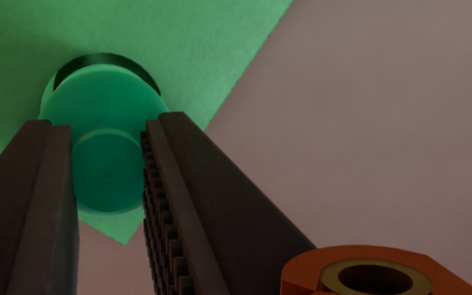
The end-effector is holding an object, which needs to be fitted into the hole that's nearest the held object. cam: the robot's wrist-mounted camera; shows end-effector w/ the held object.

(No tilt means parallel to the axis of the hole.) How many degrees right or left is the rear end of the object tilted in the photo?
4° right.

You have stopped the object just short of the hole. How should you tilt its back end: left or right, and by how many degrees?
Left, 4°

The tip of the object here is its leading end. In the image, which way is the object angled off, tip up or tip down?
Tip down
